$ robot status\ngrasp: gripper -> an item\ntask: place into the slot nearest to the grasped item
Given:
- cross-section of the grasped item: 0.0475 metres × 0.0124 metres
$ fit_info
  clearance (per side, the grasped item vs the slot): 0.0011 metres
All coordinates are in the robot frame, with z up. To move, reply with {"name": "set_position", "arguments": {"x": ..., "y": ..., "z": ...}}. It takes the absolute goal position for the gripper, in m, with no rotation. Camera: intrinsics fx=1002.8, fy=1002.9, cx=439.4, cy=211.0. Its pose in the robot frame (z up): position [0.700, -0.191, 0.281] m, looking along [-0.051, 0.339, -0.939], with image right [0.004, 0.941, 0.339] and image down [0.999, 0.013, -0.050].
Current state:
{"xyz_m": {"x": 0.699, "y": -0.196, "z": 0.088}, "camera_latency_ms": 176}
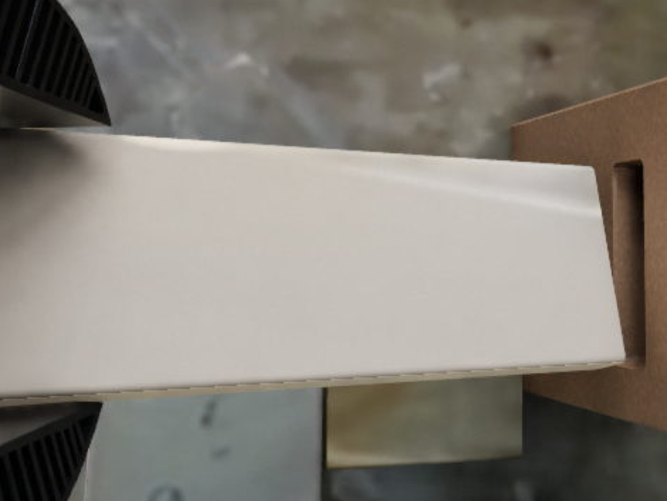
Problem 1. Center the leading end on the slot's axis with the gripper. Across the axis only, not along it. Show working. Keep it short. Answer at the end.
Now at {"x": 0.699, "y": -0.196, "z": 0.088}
Move by {"x": -0.001, "y": 0.000, "z": 0.002}
x: 0.699 - 0.001 = 0.698
y: -0.196 + 0.000 = -0.196
z: 0.088 + 0.002 = 0.090
=> {"name": "set_position", "arguments": {"x": 0.698, "y": -0.196, "z": 0.090}}
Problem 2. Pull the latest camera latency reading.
176 ms
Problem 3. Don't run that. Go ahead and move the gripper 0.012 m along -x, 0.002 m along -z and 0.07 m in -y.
{"name": "set_position", "arguments": {"x": 0.687, "y": -0.266, "z": 0.086}}
